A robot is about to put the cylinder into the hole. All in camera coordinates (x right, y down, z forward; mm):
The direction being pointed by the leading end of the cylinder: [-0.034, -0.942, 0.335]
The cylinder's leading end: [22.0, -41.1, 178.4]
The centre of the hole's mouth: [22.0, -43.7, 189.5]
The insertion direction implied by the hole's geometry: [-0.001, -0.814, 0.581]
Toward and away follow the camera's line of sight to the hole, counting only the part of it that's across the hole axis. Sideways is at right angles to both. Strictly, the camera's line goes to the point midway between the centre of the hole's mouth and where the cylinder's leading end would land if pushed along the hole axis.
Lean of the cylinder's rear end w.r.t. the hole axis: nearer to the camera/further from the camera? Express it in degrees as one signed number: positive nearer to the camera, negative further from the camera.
-16
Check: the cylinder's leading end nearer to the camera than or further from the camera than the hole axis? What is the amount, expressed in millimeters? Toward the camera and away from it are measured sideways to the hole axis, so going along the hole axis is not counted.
Nearer, 7.4 mm
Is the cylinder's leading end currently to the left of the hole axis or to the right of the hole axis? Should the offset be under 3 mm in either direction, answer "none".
none
